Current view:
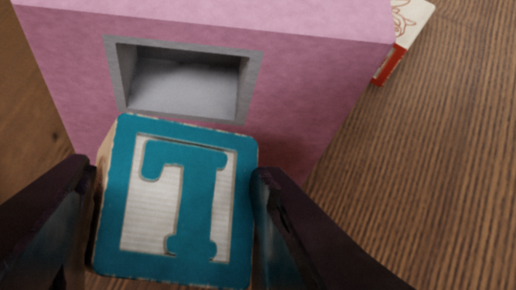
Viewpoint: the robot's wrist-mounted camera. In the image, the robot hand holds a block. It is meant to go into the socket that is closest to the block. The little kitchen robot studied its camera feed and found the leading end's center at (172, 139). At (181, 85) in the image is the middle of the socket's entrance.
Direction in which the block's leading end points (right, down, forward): [0.11, -0.93, 0.36]
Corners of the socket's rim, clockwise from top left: (115, 42), (250, 57), (235, 120), (126, 108)
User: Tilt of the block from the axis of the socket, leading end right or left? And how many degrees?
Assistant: 1° left
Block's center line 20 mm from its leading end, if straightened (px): (159, 225)
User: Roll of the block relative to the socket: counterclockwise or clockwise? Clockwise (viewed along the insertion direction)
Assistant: Clockwise
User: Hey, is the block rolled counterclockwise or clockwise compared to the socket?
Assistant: Clockwise
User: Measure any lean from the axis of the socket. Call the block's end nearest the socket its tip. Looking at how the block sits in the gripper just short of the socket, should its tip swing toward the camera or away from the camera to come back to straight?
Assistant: Its tip should swing 11° away from the camera.
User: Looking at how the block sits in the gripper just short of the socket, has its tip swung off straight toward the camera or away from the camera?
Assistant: Its tip has swung 11° toward the camera.
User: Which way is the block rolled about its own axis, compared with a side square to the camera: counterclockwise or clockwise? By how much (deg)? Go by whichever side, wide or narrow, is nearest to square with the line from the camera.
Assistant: 13° clockwise
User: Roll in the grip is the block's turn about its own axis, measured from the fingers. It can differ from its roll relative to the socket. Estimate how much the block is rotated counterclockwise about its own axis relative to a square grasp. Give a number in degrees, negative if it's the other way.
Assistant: -15
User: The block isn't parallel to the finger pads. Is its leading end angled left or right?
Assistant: Right
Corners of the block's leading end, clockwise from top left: (118, 109), (258, 136), (211, 162), (100, 142)
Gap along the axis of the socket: 0.0175 m
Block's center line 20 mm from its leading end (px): (161, 229)
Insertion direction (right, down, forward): [0.12, -0.84, 0.53]
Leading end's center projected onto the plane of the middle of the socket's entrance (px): (181, 77)
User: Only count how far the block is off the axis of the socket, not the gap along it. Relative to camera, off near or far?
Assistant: Near
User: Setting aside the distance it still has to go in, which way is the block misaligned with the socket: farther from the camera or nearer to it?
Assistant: Nearer
